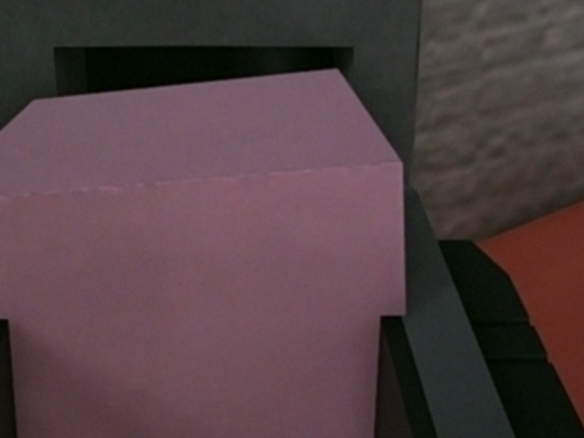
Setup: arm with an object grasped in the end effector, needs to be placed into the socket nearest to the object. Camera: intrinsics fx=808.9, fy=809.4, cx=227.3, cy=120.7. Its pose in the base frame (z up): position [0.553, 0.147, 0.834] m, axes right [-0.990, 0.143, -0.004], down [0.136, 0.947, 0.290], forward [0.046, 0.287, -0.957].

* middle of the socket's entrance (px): [208, 188]
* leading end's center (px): [204, 228]
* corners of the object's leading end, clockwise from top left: [33, 99], [341, 66], [361, 346], [81, 374]
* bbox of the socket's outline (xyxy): [53, 42, 357, 319]
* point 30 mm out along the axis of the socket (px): [200, 308]
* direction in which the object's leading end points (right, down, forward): [-0.01, -0.26, 0.97]
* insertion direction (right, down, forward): [0.00, -0.29, 0.96]
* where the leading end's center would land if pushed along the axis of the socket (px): [207, 200]
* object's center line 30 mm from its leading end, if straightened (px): [193, 378]
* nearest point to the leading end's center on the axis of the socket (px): [207, 216]
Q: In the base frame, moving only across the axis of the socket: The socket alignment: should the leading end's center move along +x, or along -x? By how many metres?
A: -x, 0.0005 m
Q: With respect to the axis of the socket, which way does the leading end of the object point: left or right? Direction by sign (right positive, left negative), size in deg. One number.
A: -0.8
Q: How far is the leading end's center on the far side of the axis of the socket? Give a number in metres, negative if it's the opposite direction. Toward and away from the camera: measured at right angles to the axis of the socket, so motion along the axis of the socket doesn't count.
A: 0.0016
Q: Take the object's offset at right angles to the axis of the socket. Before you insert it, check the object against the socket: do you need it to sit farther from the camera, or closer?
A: Closer
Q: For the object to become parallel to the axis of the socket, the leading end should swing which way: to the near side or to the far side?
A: near side
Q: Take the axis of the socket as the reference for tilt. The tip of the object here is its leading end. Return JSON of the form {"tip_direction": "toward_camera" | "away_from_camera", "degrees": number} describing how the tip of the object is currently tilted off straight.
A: {"tip_direction": "away_from_camera", "degrees": 1.9}
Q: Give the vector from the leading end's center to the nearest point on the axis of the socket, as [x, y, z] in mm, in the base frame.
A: [-0.5, -1.5, 0.0]
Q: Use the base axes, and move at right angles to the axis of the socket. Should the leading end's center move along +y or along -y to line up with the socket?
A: -y
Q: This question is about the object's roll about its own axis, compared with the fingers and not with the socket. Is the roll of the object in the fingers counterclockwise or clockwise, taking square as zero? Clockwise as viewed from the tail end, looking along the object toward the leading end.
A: counterclockwise
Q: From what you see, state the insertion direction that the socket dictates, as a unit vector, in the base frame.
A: [0.00, 0.00, -1.00]
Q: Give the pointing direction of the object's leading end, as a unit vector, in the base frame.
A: [0.02, 0.03, -1.00]
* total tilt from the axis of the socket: 2.1°
